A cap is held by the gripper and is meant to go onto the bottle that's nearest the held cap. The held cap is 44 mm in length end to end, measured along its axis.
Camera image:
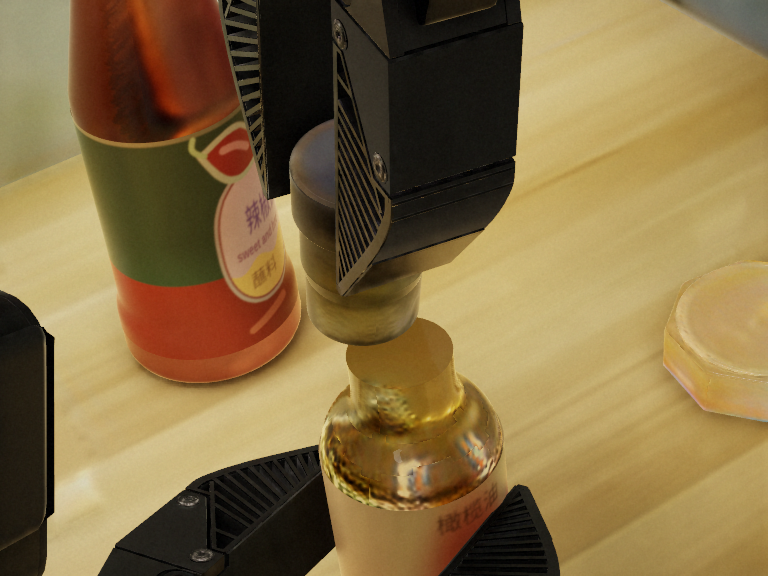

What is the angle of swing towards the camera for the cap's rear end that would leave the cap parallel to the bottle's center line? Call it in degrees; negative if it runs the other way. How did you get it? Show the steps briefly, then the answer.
If it were straight, the cap would be seen about 50° from end-on
It's seen about 45° from end-on
Its rear end leans 50 - 45 = 5° towards the camera, so its bottom points away from the camera
=> -5

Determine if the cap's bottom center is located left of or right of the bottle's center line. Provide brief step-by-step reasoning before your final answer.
Bottom at [363, 305], bottle at [399, 351]
Gap along the axis ≈ 5.0 mm
Pushed straight on, it lands at [365, 321]
Its miss has a component of 29.4 px left
Scale that way ≈ 4.3 px/mm
Offset = 29.4 / 4.3 = 6.8 mm
=> Left

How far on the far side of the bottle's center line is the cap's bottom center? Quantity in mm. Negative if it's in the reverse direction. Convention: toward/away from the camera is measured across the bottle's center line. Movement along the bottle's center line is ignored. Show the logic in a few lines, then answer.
Bottom at [363, 305], bottle at [399, 351]
Gap along the axis ≈ 5.0 mm
Pushed straight on, it lands at [365, 321]
Its miss has a component of 34.5 px away from the camera
Scale that way ≈ 2.83 px/mm
Offset = 34.5 / 2.83 = 12.2 mm
=> 12.2
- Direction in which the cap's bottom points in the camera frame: [-0.01, 0.72, 0.70]
